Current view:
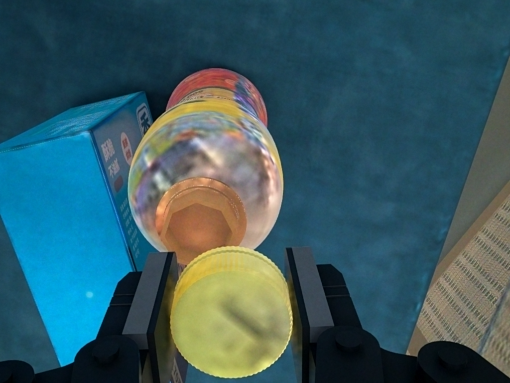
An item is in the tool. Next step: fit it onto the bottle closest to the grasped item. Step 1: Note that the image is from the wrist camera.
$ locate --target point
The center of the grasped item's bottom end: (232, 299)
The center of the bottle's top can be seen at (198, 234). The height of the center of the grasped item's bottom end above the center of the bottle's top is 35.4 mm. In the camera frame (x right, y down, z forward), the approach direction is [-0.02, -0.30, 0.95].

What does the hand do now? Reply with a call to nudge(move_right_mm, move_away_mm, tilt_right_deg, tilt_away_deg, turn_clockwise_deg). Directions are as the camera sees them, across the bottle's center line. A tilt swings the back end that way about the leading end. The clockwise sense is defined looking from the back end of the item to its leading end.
nudge(-12.0, -2.4, 0, 3, 0)
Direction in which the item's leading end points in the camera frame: [-0.02, -0.25, 0.97]
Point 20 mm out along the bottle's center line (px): (193, 261)
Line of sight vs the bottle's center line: 23 deg
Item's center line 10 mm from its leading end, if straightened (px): (231, 320)
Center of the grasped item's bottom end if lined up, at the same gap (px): (187, 286)
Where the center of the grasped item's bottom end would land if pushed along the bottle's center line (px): (234, 246)
